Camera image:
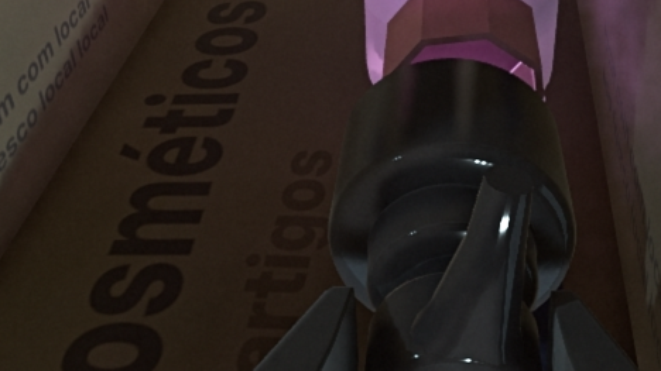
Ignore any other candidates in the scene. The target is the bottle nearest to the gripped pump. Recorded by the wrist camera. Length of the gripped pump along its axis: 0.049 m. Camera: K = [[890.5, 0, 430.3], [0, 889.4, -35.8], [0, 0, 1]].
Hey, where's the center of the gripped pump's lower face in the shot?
[451, 150]

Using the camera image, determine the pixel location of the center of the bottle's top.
[464, 102]

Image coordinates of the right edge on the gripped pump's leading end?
[559, 148]

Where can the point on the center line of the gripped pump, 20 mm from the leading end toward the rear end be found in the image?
[451, 237]

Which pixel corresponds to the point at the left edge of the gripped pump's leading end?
[343, 152]

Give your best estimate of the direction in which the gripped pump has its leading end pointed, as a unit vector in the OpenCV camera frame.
[0.01, -0.43, 0.90]

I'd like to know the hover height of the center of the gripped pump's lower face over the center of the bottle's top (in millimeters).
12

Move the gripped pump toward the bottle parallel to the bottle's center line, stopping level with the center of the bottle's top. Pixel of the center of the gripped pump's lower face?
[450, 104]

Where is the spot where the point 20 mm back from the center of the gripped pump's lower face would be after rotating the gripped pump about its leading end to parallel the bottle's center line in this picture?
[452, 243]

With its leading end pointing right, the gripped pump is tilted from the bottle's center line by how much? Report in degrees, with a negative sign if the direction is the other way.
0

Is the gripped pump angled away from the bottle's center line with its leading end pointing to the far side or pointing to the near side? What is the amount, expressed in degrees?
4 degrees to the far side

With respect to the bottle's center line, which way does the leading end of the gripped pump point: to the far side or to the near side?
far side

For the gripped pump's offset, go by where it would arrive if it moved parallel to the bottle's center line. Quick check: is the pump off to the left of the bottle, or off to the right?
It's off to the left.
